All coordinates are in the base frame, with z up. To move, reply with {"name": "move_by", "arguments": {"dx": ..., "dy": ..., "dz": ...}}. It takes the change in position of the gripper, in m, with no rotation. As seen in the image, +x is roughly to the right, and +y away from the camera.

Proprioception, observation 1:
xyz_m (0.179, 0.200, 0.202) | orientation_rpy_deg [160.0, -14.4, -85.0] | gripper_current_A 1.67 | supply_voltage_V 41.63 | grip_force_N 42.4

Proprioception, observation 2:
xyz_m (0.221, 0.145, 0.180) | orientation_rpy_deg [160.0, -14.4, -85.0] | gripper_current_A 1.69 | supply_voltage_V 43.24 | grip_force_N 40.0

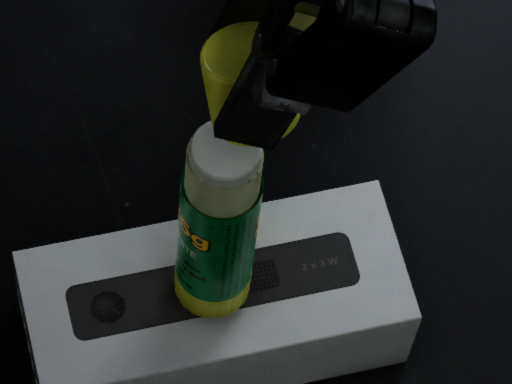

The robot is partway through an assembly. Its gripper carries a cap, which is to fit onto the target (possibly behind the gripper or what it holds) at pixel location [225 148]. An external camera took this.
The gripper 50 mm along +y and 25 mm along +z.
{"name": "move_by", "arguments": {"dx": 0.000, "dy": 0.050, "dz": 0.025}}
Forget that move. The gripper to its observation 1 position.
{"name": "move_by", "arguments": {"dx": -0.042, "dy": 0.055, "dz": 0.022}}
